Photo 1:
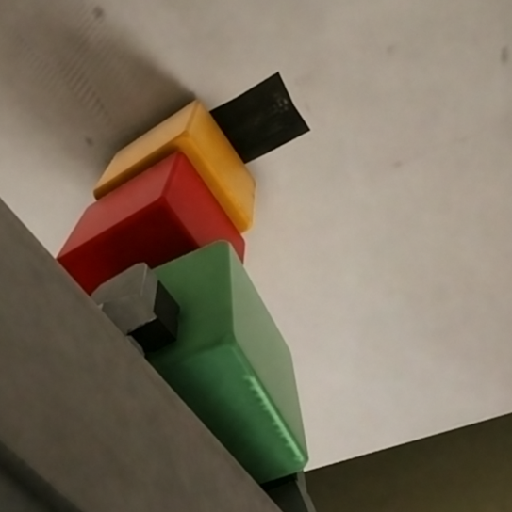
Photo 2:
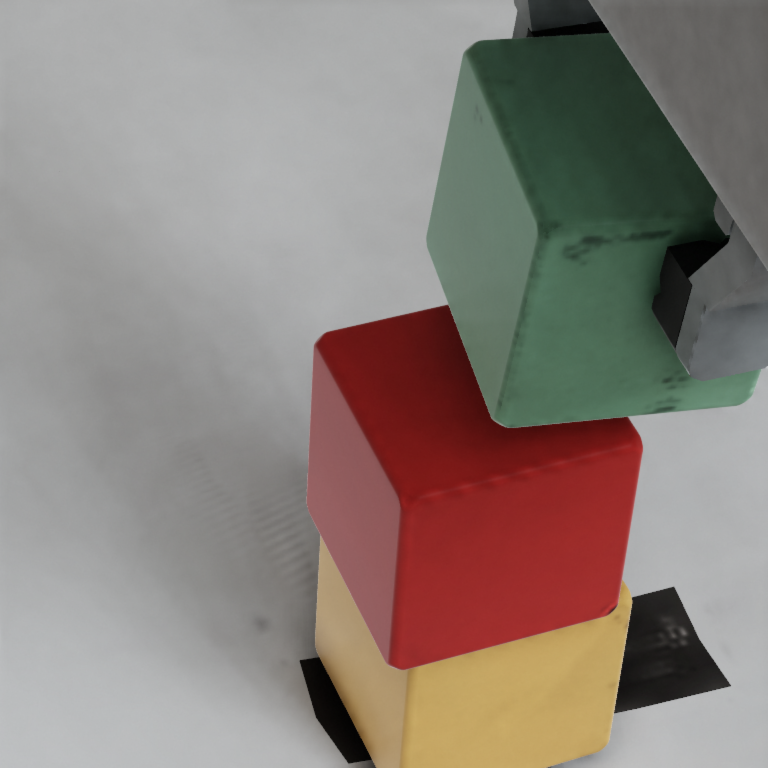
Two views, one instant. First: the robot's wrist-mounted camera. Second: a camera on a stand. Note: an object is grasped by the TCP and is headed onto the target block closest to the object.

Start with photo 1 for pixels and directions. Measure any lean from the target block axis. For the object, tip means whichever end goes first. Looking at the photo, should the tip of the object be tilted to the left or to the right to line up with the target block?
To the right.
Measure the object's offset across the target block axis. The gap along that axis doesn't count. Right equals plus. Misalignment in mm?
17.5 mm
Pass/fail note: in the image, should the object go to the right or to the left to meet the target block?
To the left
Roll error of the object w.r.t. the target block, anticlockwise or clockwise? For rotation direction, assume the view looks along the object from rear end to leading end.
clockwise
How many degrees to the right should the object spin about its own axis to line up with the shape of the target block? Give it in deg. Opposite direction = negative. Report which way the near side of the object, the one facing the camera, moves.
-7
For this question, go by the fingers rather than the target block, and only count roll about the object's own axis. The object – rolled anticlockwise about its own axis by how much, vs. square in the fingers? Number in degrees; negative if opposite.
-7
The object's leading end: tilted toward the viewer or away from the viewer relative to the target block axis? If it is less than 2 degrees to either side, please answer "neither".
neither
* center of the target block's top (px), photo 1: (145, 285)
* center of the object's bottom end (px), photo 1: (191, 324)
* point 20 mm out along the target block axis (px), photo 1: (134, 319)
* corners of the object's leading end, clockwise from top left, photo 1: (85, 296), (226, 234), (292, 351), (161, 401)
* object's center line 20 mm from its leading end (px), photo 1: (189, 367)
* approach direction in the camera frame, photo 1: [0.11, -0.50, 0.86]
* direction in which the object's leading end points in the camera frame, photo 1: [0.02, -0.53, 0.85]
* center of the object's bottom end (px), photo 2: (584, 324)
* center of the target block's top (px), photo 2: (476, 385)
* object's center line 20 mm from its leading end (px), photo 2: (605, 241)
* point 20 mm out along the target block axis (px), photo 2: (485, 303)
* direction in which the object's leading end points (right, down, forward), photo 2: [-0.14, 0.69, 0.71]
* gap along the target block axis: 20.1 mm
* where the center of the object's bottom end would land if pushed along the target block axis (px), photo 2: (572, 406)
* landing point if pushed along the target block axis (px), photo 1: (198, 290)
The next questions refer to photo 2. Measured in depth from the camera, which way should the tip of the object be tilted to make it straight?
Toward the camera
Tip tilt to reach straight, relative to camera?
2° toward the camera.
